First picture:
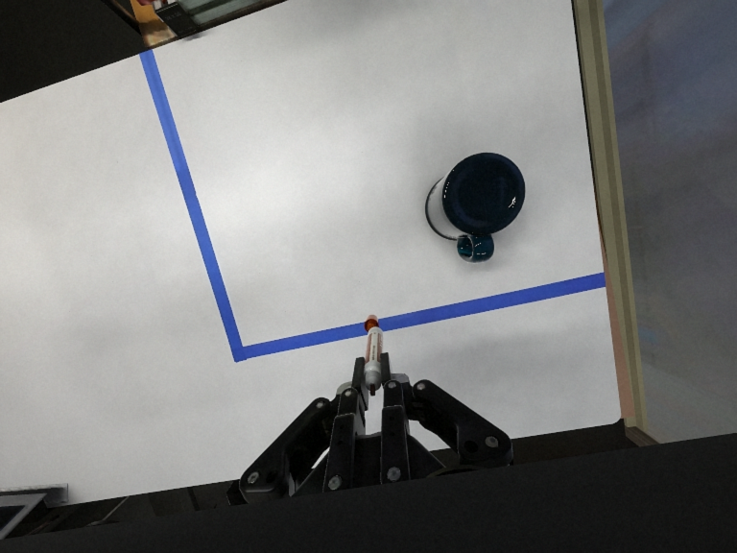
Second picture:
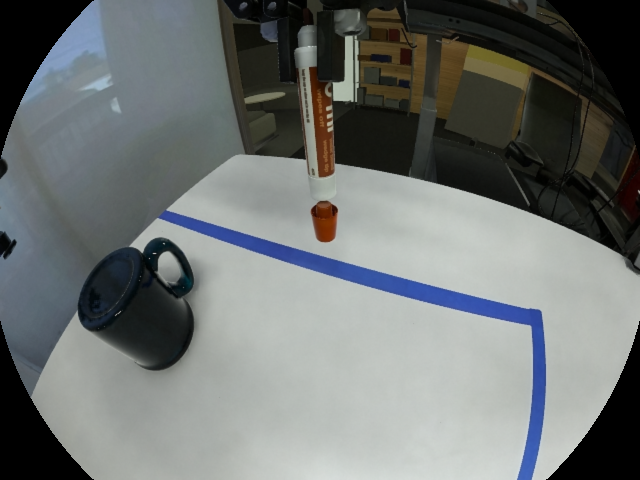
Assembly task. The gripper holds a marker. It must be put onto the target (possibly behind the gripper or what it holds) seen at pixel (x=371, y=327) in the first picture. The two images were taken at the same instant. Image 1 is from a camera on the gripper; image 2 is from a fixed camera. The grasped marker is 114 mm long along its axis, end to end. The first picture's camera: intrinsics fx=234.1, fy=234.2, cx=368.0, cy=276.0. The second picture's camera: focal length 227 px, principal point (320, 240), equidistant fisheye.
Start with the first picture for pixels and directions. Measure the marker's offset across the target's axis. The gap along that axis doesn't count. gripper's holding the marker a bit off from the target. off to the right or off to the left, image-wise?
to the right
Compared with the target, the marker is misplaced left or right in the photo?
Right
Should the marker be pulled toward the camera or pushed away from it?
pulled
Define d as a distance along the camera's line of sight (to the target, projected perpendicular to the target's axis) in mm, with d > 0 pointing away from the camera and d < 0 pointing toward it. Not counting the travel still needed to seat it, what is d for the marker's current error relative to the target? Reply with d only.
6.0
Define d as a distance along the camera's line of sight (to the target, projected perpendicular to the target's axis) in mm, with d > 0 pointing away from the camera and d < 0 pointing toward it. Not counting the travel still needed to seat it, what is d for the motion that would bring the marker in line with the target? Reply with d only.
-6.0
